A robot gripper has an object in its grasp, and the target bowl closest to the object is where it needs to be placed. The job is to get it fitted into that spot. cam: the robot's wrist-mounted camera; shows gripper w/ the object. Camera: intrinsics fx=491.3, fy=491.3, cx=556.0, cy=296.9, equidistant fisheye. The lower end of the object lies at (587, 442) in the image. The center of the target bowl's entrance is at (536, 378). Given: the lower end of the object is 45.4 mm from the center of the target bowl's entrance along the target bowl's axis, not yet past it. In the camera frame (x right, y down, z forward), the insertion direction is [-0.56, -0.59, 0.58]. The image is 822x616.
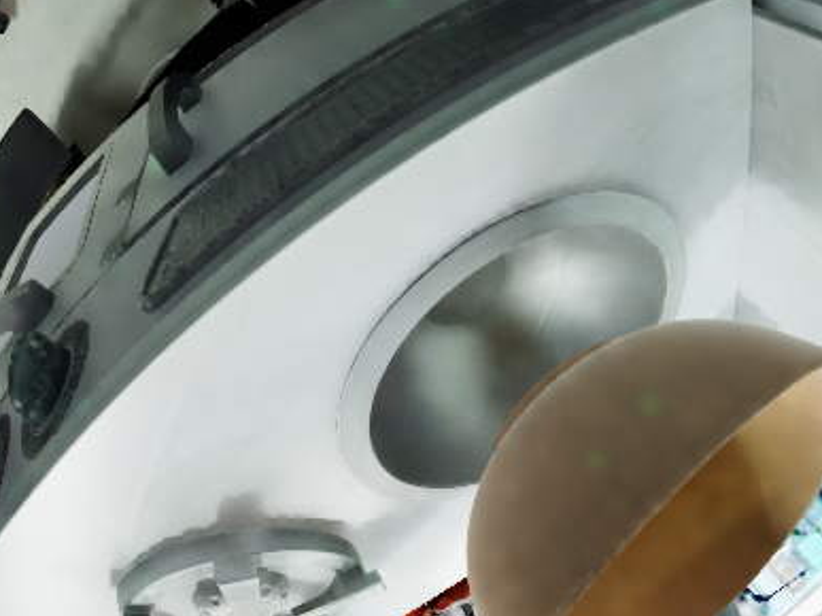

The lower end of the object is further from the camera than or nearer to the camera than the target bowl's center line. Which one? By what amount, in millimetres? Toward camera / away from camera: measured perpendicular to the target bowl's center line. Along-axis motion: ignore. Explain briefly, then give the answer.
Leading end at (587, 442), target bowl at (536, 378)
Gap along the axis ≈ 45.4 mm
Pushed straight in, it lands at (512, 349)
Its miss has a component of 37.6 px nearer to the camera
Scale that way ≈ 1.37 px/mm
Offset = 37.6 / 1.37 = 27.4 mm
So: Nearer, 27.4 mm
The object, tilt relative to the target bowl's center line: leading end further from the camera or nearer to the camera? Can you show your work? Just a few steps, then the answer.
If it were straight, the object would be seen about 70° from end-on
It's seen about 56° from end-on
Its rear end leans 70 - 56 = 14° nearer to the camera, so its leading end points further from the camera
So: Further
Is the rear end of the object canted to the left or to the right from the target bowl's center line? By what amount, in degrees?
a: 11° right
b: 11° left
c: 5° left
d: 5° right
d
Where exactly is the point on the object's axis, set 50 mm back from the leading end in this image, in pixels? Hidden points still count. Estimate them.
(700, 547)
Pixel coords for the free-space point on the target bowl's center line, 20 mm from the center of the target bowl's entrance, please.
(564, 413)
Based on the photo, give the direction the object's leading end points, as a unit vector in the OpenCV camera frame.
[-0.55, -0.39, 0.74]
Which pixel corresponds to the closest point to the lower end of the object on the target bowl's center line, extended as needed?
(604, 461)
